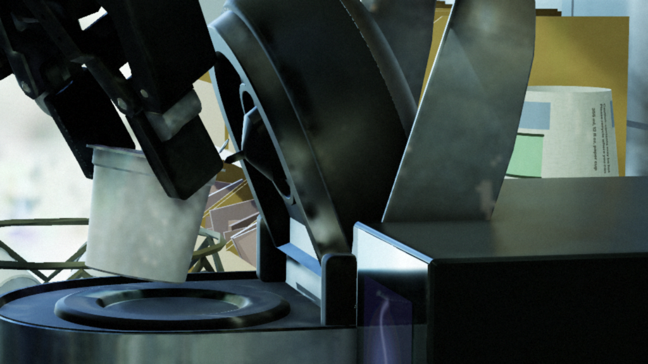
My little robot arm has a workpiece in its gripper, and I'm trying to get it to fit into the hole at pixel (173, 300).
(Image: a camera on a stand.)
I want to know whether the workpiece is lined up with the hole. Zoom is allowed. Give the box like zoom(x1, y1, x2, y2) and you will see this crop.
zoom(0, 14, 350, 364)
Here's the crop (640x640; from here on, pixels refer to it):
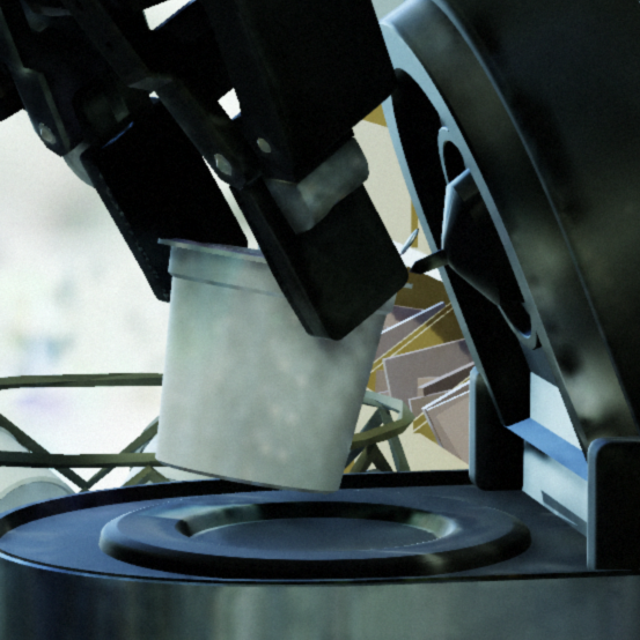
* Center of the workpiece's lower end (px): [246, 477]
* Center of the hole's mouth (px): [316, 523]
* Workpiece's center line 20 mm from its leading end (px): [264, 378]
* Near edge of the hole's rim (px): [318, 548]
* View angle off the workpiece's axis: 86°
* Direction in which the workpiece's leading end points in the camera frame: [-0.18, 0.98, 0.01]
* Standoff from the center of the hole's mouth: 8 mm
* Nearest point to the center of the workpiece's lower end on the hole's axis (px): [316, 482]
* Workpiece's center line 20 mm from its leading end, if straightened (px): [246, 377]
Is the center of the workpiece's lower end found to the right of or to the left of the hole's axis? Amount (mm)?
14 mm left
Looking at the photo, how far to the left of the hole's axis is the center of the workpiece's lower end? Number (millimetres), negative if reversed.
+14
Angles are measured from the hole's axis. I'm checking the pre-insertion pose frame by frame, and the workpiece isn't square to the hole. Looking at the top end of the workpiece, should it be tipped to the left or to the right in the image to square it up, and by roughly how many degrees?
To the left, about 10°
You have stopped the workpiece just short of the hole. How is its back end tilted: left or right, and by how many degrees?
Right, 10°
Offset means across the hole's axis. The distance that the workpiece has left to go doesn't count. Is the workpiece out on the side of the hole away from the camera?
Yes
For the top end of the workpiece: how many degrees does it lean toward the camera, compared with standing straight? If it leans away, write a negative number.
-5°
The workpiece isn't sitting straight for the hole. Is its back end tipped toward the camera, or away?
Away
